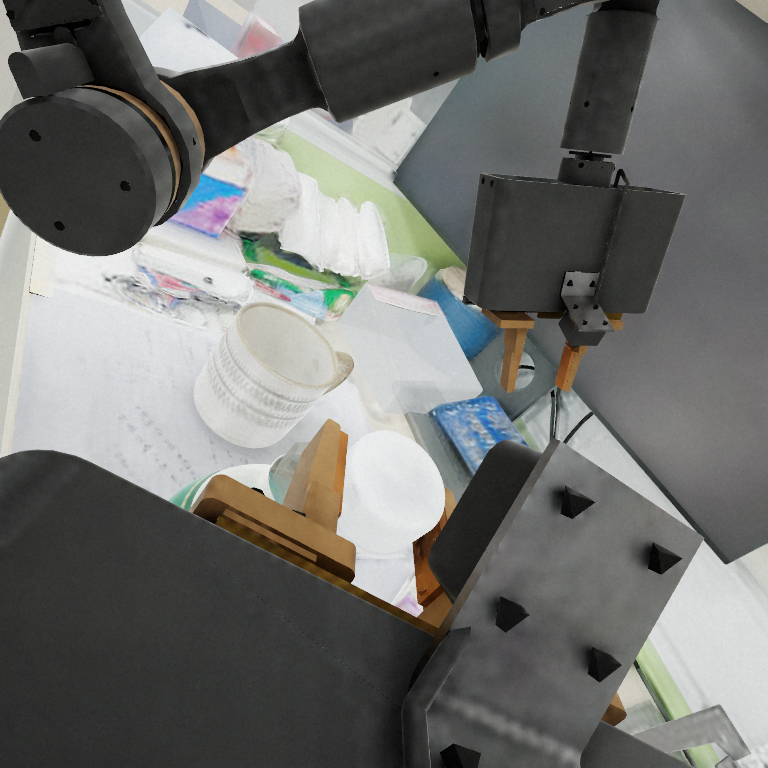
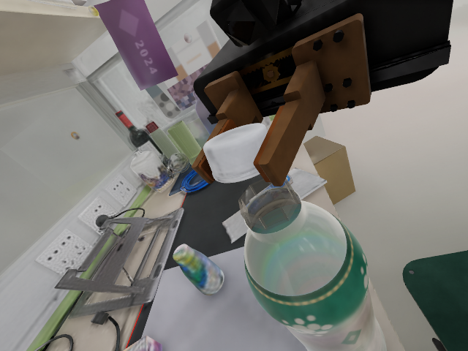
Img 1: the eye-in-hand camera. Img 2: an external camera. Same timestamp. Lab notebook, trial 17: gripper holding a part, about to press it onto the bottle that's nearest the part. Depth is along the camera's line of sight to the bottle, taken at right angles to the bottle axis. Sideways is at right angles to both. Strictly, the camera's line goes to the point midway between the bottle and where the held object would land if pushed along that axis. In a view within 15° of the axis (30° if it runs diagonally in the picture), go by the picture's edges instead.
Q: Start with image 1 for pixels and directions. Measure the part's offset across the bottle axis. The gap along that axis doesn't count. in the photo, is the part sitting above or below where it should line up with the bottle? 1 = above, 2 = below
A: 2
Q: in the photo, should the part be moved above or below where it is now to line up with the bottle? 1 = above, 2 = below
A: 1
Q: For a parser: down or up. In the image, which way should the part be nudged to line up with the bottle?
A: up
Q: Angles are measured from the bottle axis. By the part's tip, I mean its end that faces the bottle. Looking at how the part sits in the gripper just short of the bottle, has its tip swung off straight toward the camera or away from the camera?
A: Its tip has swung 11° away from the camera.
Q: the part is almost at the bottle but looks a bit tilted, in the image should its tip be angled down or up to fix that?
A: its tip should be angled down.
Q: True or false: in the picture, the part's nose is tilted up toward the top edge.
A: True
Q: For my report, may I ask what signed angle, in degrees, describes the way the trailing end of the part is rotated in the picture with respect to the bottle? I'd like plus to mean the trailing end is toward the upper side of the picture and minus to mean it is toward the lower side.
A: -2°
